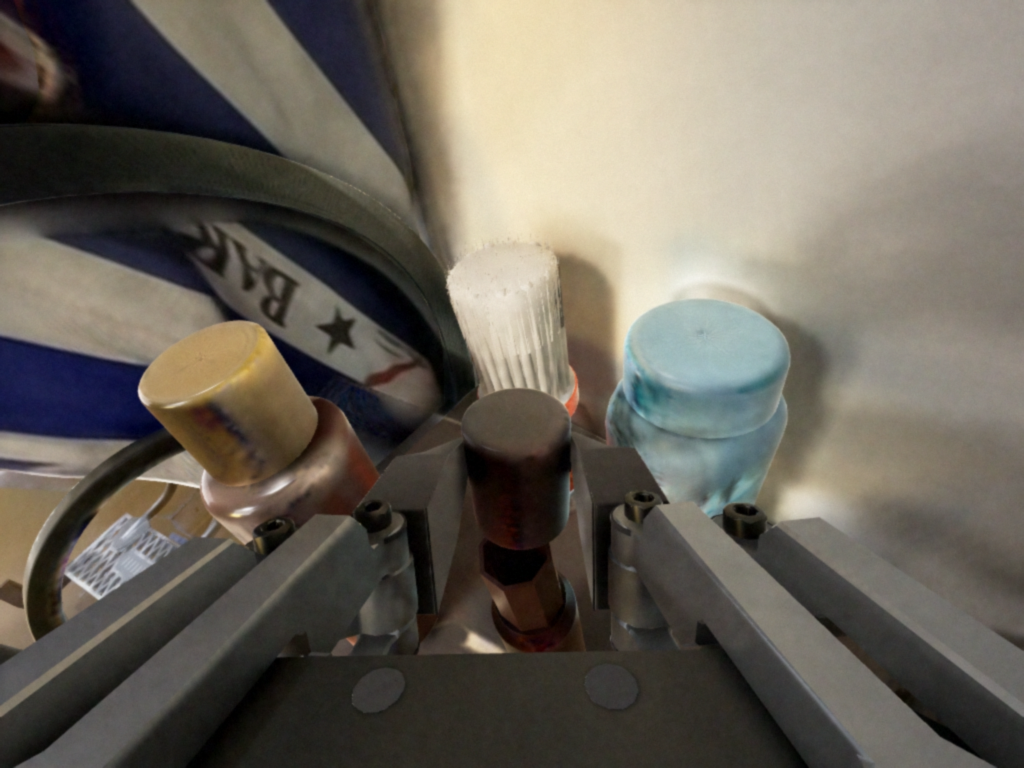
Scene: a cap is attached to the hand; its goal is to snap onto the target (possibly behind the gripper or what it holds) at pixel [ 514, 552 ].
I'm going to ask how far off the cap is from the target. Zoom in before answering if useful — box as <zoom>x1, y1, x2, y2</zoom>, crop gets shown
<zoom>340, 370, 630, 660</zoom>
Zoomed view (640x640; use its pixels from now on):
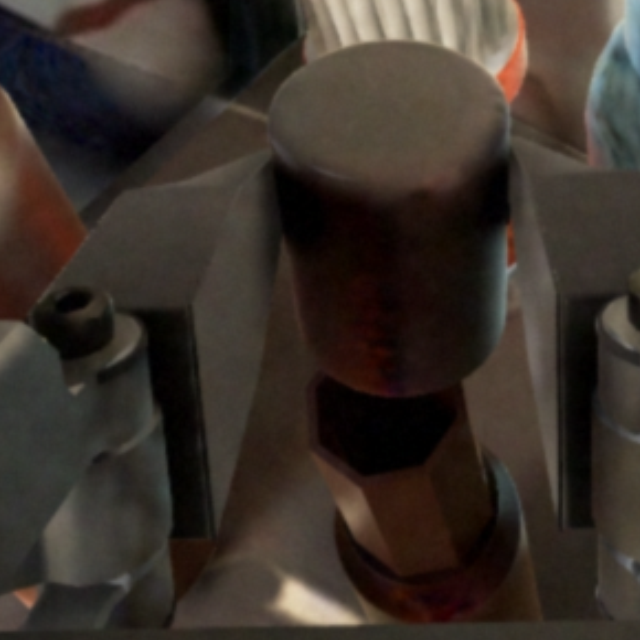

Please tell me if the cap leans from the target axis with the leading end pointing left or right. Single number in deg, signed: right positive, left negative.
-8

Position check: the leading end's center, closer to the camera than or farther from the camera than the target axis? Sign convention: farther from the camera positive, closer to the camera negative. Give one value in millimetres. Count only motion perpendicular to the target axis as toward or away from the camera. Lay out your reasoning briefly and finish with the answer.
Leading end at (401, 309), target at (385, 401)
Gap along the axis ≈ 10.0 mm
Pushed straight on, it lands at (412, 345)
Its miss has a component of 43.8 px farther from the camera
Scale that way ≈ 6.38 px/mm
Offset = 43.8 / 6.38 = 6.9 mm
So: +6.9

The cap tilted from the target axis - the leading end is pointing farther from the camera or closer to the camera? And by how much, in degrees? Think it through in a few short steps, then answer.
Leading end at (401, 309)
30 mm back along its center line: (386, 146)
If it were straight, that would be at (360, 175)
The difference has a component of 21.8 px farther from the camera
At about 6.29 px/mm, that's 21.8 / 6.29 = 3.5 mm
Its tail end leans asin(3.5 / 30) = 7° that way, so its leading end points closer to the camera
So: 7° closer

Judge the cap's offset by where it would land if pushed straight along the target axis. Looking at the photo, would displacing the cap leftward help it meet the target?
Yes

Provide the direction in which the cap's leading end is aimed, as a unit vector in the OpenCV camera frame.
[0.07, 0.82, 0.56]

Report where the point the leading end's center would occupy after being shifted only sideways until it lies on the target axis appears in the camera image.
(372, 367)
